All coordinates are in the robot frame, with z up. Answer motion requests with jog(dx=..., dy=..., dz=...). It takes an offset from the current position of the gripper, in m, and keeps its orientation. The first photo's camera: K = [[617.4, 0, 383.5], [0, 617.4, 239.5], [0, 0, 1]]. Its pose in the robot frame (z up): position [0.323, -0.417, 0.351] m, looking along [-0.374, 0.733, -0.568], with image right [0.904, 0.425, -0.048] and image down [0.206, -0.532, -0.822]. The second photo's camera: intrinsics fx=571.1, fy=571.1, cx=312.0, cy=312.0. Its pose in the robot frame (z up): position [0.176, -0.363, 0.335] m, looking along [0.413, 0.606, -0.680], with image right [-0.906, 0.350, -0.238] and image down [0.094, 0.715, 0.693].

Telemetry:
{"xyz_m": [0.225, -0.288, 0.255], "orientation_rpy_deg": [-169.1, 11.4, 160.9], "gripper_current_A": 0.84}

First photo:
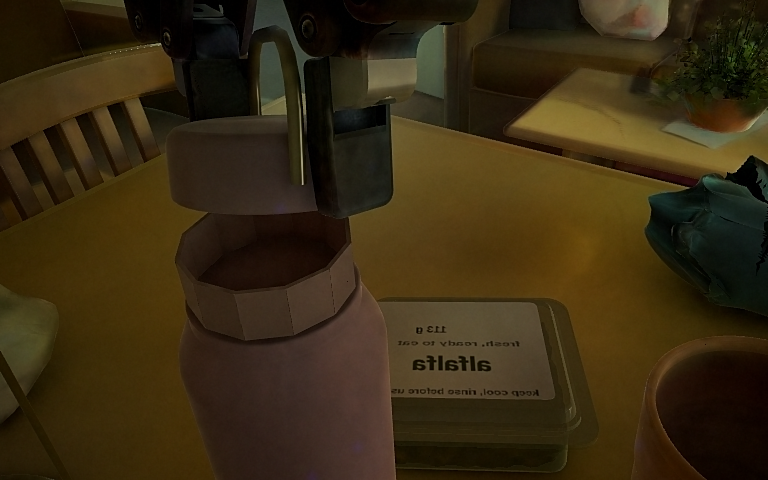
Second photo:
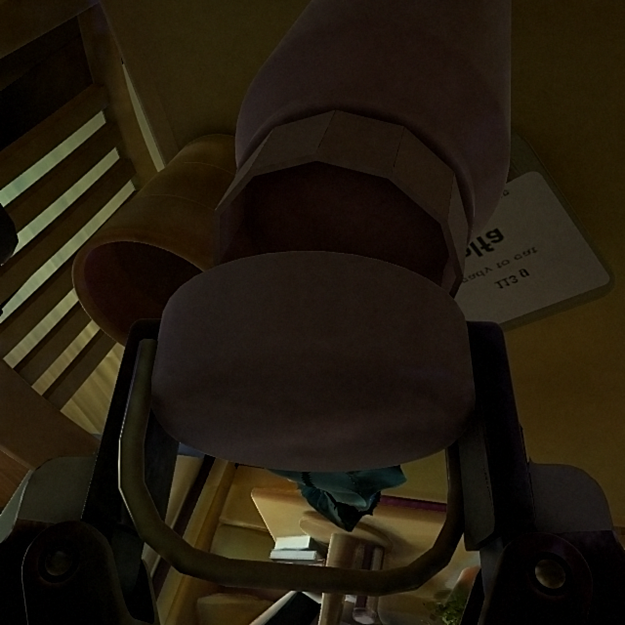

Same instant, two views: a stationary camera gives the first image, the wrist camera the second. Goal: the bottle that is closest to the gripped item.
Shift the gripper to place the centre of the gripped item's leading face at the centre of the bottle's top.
jog(dx=-0.003, dy=-0.006, dz=-0.014)
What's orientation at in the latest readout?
[-169.1, 11.4, 160.9]
